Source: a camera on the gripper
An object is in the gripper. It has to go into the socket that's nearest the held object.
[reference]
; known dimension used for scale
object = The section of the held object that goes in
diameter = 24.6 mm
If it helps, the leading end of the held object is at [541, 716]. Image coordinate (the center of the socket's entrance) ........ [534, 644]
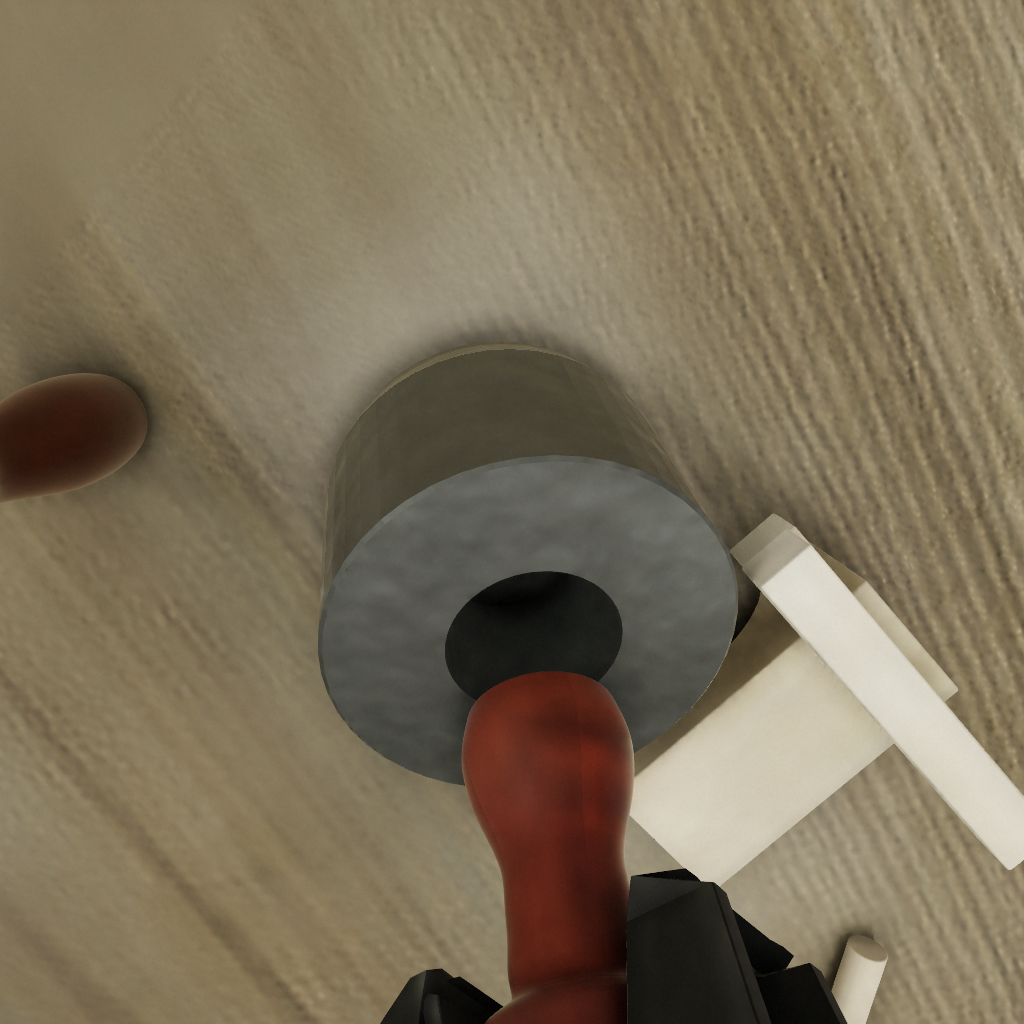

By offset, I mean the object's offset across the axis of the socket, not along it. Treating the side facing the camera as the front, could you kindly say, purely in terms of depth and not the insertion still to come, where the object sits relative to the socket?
Behind it
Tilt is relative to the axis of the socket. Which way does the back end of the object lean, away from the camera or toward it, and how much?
Away from the camera, 8 degrees.
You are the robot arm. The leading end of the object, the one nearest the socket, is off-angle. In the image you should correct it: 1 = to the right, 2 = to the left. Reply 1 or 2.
2
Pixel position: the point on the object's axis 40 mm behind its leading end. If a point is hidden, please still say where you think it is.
[582, 1002]
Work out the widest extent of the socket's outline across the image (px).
180 px
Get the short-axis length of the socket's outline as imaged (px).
136 px
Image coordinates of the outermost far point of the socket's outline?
[550, 707]
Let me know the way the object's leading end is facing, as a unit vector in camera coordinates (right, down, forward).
[-0.10, -0.66, 0.75]
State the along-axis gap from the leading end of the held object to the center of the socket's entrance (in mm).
6 mm
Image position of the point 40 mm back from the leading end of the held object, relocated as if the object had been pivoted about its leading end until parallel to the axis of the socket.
[604, 973]
